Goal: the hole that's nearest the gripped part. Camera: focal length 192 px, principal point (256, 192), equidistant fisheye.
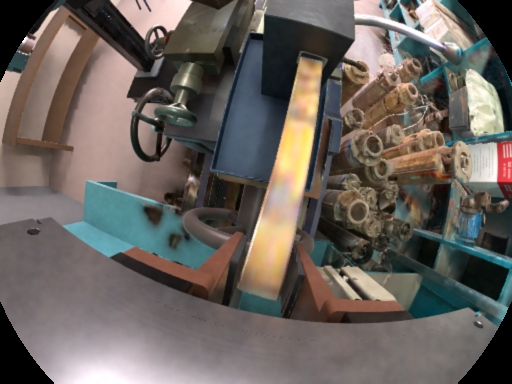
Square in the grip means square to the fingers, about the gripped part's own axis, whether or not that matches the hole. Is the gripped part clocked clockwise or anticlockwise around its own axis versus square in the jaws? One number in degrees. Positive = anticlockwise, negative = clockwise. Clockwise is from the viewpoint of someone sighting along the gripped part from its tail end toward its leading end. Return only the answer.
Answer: 1

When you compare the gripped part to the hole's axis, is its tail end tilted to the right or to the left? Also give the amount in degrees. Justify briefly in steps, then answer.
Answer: Leading end at (310, 64)
50 mm back along its center line: (299, 123)
If it were straight, that would be at (297, 127)
The difference has a component of 0.4 px to the right
At about 1.7 px/mm, that's 0.4 / 1.7 = 0.2 mm
Its tail end leans asin(0.2 / 50) = 0° that way
Final answer: 0°

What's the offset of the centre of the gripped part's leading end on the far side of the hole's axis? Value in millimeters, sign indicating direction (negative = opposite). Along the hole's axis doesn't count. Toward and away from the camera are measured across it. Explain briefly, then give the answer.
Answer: Leading end at (310, 64), hole at (311, 61)
Gap along the axis ≈ 3.4 mm
Pushed straight in, it lands at (310, 60)
Its miss has a component of 0.2 px nearer to the camera
Scale that way ≈ 0.84 px/mm
Offset = 0.2 / 0.84 = 0.2 mm
Final answer: -0.2

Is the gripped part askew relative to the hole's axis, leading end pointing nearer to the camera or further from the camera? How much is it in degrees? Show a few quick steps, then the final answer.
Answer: Leading end at (310, 64)
50 mm back along its center line: (299, 123)
If it were straight, that would be at (297, 127)
The difference has a component of 4.0 px nearer to the camera
At about 0.56 px/mm, that's 4.0 / 0.56 = 7.1 mm
Its tail end leans asin(7.1 / 50) = 8° that way, so its leading end points further from the camera
Final answer: 8° further

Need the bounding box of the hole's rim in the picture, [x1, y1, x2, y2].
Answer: [298, 51, 326, 69]

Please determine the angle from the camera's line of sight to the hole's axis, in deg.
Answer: 51

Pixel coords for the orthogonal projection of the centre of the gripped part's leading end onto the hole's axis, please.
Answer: (311, 64)
